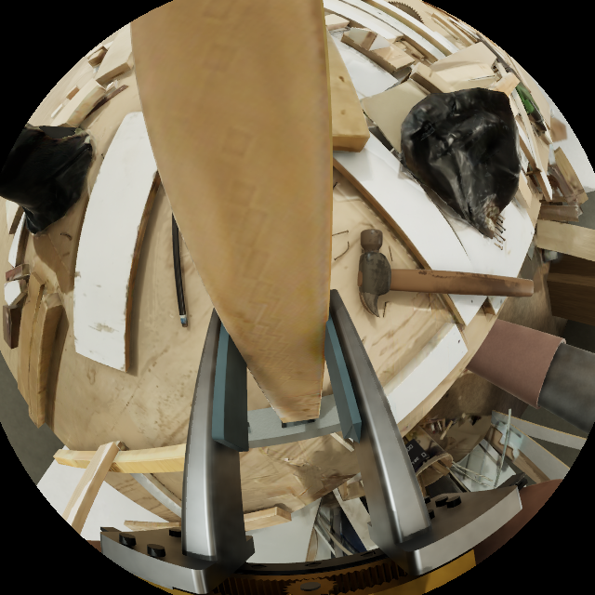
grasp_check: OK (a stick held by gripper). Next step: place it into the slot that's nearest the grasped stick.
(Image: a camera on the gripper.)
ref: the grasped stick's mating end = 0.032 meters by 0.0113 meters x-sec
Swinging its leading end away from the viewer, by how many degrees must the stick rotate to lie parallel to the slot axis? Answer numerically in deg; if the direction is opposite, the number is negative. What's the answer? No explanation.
-5
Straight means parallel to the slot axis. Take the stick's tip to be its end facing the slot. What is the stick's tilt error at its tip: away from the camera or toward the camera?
The tip is off by 5° away from the camera.
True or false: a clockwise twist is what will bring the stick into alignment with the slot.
False
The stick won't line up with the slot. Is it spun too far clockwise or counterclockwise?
It's spun 4° too far clockwise.
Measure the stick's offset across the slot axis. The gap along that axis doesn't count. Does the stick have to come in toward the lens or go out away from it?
out
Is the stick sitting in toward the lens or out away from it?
in
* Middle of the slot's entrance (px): (297, 419)
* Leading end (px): (300, 414)
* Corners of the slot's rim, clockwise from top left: (279, 416), (312, 410), (315, 421), (281, 428)
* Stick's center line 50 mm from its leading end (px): (296, 400)
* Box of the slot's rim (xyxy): [279, 410, 315, 428]
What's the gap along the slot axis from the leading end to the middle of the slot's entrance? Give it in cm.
Hard to tell from this far: about 0.90 to 3.20 cm. A closer look would settle it.
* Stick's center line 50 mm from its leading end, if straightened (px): (295, 394)
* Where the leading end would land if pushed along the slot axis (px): (301, 420)
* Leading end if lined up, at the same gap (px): (295, 413)
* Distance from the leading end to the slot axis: 0.38 cm
